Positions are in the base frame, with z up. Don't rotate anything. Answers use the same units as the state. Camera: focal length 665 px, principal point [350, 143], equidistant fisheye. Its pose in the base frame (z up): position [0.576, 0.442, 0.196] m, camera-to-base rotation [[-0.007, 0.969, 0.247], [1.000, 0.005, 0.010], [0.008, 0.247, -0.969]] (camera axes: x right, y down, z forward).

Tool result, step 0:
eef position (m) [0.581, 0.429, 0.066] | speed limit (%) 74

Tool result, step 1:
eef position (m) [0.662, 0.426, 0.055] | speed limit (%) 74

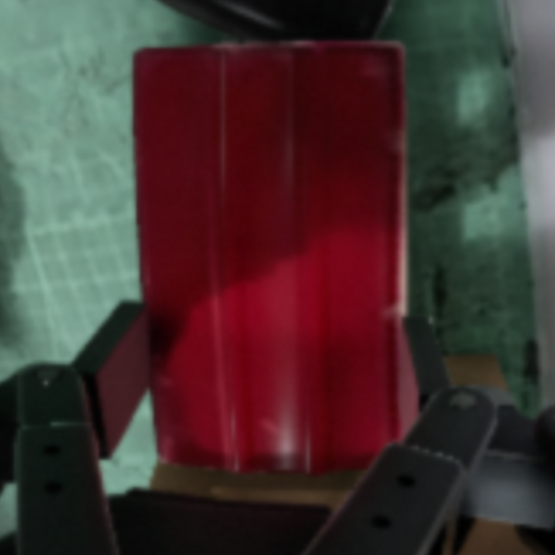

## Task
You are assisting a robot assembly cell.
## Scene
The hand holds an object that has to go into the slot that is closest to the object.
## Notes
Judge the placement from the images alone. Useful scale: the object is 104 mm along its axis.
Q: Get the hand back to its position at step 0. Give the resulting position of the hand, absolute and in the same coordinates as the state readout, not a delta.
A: [0.581, 0.429, 0.066]

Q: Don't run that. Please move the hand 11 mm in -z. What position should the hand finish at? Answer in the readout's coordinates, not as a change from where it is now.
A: [0.662, 0.426, 0.044]
